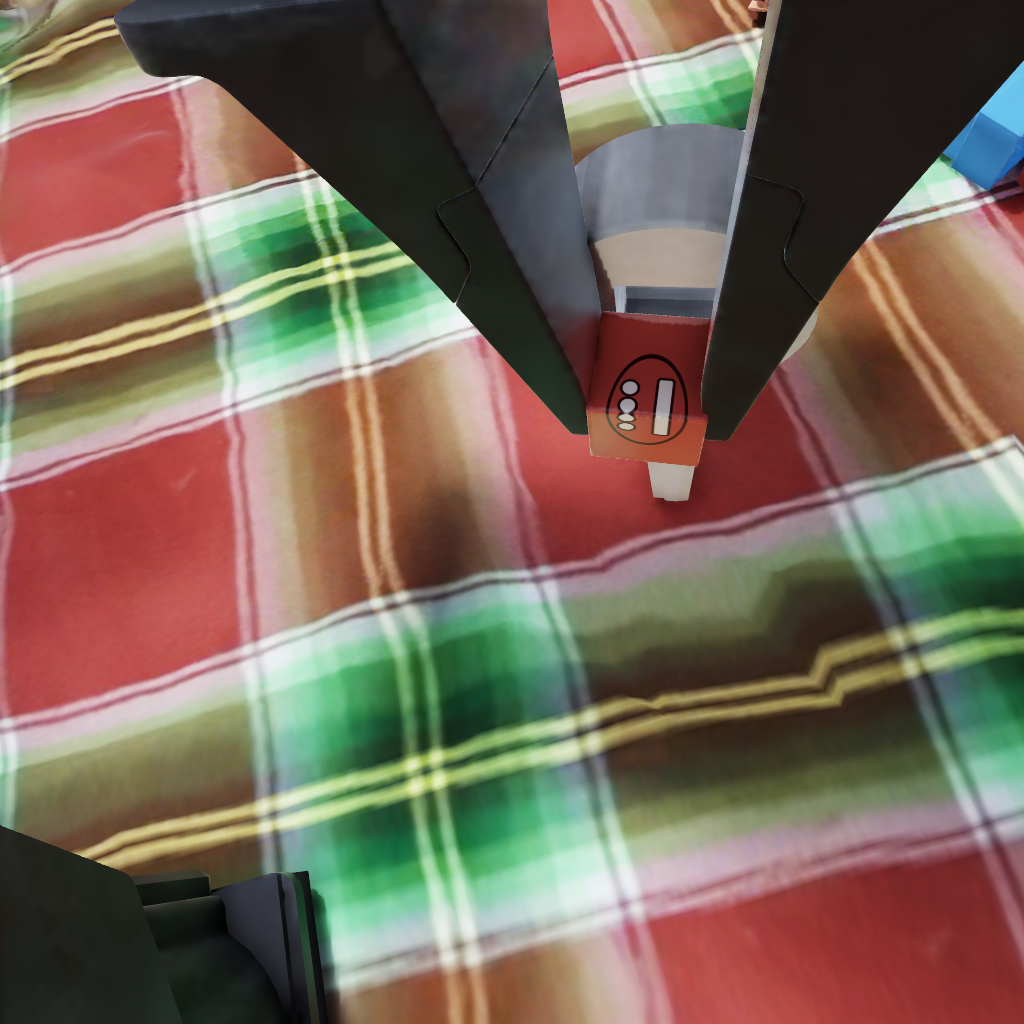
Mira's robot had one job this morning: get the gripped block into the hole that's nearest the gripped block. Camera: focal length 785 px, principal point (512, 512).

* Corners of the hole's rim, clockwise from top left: (613, 285), (733, 288), (725, 351), (619, 347)
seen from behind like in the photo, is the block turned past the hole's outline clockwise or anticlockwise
clockwise
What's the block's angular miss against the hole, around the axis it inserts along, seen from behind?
3 degrees clockwise
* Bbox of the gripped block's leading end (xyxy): [601, 309, 718, 374]
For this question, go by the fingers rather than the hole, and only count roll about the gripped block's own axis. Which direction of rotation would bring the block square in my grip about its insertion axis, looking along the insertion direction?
Counterclockwise
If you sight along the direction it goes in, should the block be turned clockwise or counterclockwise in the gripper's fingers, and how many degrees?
Counterclockwise, 6 degrees
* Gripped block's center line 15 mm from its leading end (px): (646, 426)
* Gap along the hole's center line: 6 mm
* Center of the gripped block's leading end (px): (657, 343)
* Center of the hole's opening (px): (672, 320)
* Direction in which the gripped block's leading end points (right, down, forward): [0.17, -0.93, 0.32]
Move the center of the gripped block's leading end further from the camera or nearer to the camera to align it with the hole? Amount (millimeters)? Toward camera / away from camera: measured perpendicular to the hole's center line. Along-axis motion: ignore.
Further, 2 mm
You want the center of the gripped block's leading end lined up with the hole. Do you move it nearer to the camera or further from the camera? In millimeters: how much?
Further, 2 mm
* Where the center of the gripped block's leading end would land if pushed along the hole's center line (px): (660, 313)
